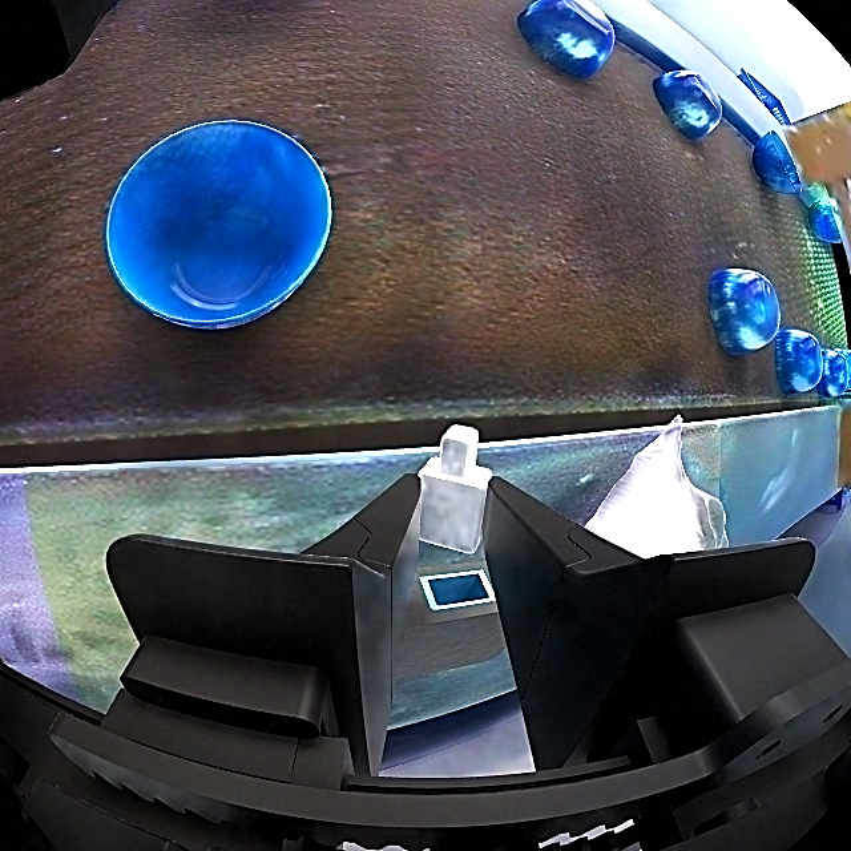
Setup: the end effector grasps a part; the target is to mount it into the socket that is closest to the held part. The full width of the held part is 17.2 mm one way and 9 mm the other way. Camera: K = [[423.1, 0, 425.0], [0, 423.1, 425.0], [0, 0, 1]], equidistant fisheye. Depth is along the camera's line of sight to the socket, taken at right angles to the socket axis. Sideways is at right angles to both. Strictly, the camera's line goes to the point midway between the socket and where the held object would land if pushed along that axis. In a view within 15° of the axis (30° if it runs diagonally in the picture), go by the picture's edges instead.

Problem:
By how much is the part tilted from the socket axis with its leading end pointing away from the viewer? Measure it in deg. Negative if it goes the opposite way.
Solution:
-4
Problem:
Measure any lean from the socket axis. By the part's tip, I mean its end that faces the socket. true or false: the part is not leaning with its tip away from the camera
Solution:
true
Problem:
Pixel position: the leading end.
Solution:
(449, 538)
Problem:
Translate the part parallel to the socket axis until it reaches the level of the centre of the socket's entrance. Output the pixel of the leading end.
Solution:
(429, 582)
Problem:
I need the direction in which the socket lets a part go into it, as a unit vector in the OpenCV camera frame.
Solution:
[-0.25, 0.82, 0.52]
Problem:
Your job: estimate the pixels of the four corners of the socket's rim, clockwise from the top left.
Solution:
(427, 579), (478, 573), (490, 597), (437, 606)
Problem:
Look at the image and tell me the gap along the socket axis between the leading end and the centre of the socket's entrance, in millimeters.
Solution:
21.0
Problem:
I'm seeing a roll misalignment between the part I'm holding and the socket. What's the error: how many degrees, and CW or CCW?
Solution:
41° CW
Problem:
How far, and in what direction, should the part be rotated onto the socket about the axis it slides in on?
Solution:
41 degrees counterclockwise
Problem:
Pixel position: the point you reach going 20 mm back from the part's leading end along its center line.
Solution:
(455, 476)
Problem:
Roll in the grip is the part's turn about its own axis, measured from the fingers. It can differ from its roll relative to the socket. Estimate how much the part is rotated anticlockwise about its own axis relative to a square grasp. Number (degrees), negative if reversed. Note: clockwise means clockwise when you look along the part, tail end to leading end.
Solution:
-23
